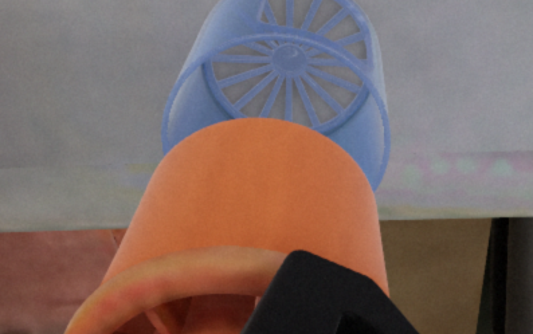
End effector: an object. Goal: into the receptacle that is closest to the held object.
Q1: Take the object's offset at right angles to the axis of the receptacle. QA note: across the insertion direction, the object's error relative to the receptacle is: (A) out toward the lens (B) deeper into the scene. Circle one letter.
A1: B

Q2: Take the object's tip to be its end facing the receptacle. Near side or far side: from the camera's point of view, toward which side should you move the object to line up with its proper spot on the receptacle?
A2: Near side
